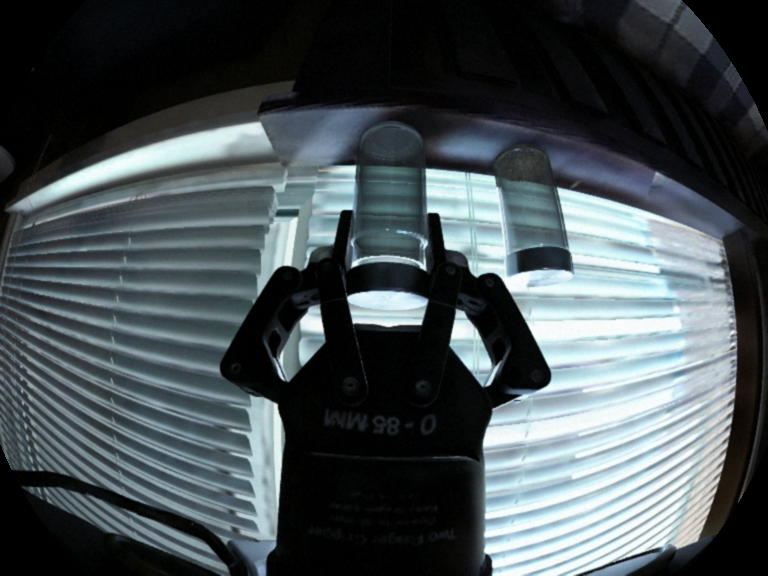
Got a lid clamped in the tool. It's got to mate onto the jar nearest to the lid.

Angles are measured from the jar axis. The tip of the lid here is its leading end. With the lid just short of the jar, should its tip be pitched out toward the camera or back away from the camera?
Out toward the camera
